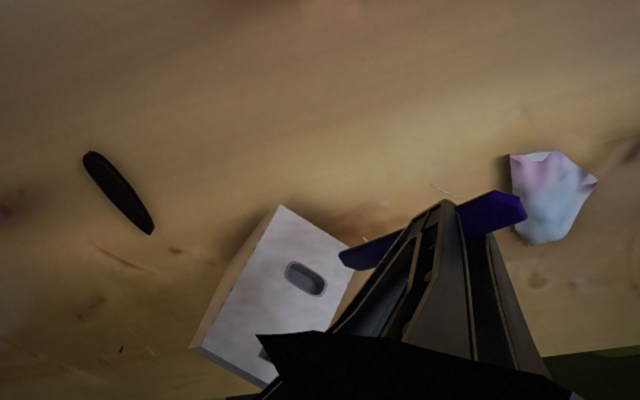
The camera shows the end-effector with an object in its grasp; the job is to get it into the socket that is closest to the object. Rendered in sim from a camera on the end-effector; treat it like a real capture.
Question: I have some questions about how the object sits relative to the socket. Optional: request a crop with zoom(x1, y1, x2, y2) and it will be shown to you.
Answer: zoom(260, 210, 410, 360)
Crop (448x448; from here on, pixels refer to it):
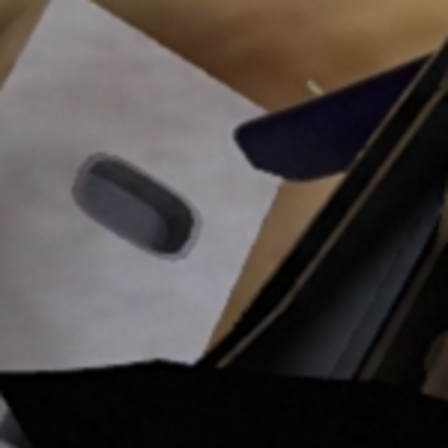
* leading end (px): [260, 158]
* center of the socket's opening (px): [137, 206]
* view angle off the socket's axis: 21.9°
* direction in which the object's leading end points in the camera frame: [-0.44, 0.27, 0.85]
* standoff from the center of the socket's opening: 34 mm
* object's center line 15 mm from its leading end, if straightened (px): [318, 134]
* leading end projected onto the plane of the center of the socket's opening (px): [157, 203]

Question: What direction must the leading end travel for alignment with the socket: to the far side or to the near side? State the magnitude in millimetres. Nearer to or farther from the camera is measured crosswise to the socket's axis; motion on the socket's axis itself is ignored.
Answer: 3 mm to the near side

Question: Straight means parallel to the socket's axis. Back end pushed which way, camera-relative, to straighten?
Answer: Toward the camera.

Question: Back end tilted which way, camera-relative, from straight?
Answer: Away from the camera.

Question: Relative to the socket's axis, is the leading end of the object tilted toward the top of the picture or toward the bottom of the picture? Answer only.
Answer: up

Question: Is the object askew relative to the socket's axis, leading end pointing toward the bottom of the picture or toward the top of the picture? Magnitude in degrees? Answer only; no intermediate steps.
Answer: 2.1° up
